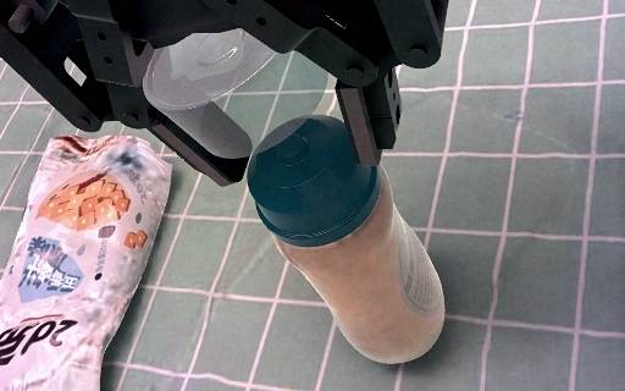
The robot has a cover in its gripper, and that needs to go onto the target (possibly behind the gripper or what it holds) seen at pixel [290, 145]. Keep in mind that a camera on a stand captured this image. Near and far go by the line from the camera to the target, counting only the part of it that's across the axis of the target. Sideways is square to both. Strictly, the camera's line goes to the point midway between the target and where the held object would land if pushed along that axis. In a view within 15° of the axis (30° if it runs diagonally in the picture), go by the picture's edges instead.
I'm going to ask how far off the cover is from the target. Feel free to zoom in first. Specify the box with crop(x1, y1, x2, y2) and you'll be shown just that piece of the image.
crop(150, 0, 370, 220)
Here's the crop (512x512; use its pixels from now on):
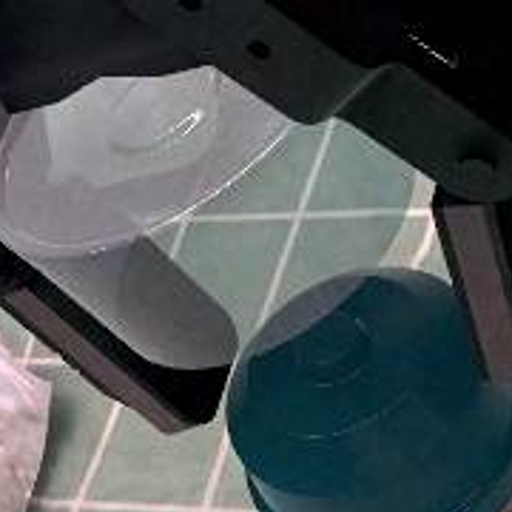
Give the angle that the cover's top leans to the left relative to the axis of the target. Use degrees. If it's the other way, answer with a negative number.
4
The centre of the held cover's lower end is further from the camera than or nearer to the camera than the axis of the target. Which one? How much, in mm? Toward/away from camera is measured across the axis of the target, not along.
0 mm
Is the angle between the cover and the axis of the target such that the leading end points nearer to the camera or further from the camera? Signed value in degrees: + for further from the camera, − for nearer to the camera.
-8
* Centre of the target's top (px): [326, 337]
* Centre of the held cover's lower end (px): [260, 231]
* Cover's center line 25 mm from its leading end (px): [161, 101]
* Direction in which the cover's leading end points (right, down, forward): [0.46, 0.58, 0.68]
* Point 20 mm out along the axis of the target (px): [273, 255]
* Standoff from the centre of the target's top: 25 mm
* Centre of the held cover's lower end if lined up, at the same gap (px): [260, 233]
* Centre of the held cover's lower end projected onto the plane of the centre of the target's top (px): [327, 335]
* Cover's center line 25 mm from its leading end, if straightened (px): [181, 108]
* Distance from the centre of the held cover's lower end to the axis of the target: 0 mm
